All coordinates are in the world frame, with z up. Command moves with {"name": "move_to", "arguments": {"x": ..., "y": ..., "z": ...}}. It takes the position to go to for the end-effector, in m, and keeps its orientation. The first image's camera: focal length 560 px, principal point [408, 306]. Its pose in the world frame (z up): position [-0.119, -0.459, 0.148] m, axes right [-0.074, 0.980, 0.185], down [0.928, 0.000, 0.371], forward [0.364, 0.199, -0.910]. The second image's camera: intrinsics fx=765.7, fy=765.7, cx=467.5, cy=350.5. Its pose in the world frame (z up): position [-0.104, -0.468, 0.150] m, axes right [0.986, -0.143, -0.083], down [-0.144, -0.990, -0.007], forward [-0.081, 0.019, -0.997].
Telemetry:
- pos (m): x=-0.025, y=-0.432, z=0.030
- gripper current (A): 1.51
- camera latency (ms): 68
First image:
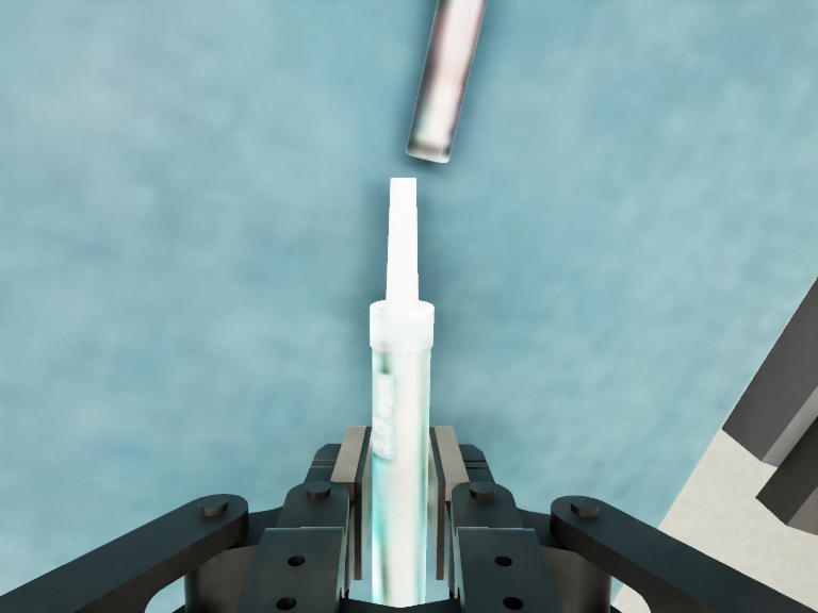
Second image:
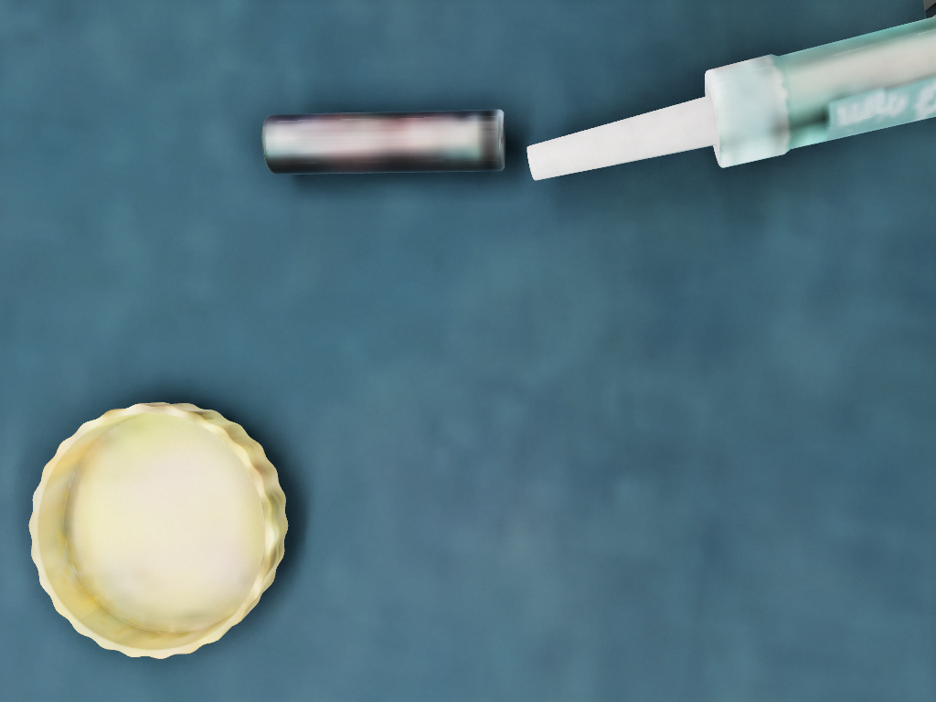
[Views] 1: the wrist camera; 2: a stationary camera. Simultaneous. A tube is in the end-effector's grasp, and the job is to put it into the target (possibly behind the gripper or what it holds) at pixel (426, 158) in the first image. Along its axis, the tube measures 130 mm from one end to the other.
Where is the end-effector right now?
x=-0.025, y=-0.432, z=0.030
